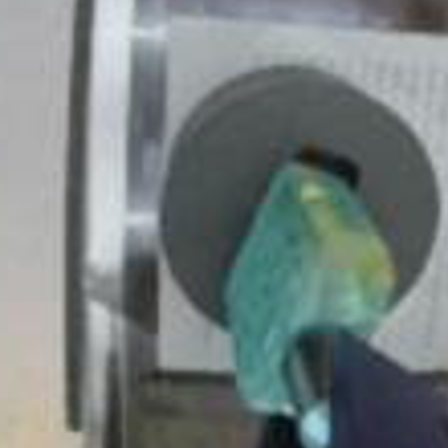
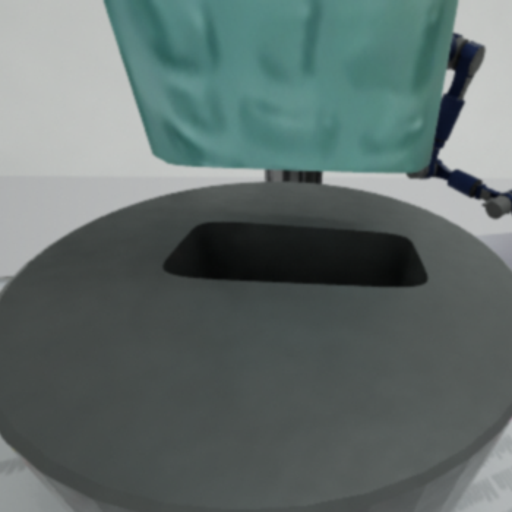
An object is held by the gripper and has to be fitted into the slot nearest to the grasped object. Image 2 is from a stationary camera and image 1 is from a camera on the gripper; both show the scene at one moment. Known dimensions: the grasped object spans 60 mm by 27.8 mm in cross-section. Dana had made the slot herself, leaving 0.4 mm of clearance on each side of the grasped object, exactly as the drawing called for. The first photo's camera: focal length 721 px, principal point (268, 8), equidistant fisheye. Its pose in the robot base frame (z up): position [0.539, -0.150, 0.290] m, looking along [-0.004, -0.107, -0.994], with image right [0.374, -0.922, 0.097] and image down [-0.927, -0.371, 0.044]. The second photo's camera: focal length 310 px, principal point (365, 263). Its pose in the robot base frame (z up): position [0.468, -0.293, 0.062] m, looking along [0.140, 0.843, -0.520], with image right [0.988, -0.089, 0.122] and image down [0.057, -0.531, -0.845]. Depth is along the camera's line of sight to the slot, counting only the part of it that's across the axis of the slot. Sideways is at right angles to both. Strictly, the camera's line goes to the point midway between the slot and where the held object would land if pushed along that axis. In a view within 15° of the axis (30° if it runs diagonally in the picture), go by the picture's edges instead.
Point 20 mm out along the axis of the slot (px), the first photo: (311, 241)

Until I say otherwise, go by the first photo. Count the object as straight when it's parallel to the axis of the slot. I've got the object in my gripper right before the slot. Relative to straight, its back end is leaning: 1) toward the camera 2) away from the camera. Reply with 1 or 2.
2

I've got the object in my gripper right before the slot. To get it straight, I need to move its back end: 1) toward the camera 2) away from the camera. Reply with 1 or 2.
1
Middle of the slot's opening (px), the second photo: (306, 251)
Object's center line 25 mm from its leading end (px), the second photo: (294, 26)
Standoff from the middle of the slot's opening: 0.0217 m
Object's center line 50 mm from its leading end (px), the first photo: (307, 309)
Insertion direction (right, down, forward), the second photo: [-0.12, 0.85, 0.52]
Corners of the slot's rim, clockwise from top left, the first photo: (299, 141), (366, 166), (306, 299), (241, 278)
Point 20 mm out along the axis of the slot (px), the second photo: (308, 173)

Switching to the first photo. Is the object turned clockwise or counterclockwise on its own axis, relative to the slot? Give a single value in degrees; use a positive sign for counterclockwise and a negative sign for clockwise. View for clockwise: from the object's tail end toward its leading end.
-1
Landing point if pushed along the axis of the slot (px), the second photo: (300, 233)
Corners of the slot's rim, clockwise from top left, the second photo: (200, 219), (409, 234), (434, 289), (151, 276)
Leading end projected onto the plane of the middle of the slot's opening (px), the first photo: (278, 220)
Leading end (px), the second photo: (301, 154)

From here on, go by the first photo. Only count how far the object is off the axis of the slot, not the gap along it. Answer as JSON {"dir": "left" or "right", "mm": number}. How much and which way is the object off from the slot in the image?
{"dir": "left", "mm": 8.7}

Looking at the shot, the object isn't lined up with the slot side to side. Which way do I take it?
Right
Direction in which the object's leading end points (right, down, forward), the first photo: [-0.11, -0.12, 0.99]
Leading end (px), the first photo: (285, 240)
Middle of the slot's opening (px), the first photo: (303, 223)

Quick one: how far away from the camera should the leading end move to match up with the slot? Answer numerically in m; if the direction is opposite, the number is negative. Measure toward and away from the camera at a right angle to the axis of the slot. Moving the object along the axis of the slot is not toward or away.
0.0048

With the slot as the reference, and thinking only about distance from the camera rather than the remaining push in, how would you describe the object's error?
Closer to the camera than the target

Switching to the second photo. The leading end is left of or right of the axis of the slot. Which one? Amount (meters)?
Left, 0.0016 m
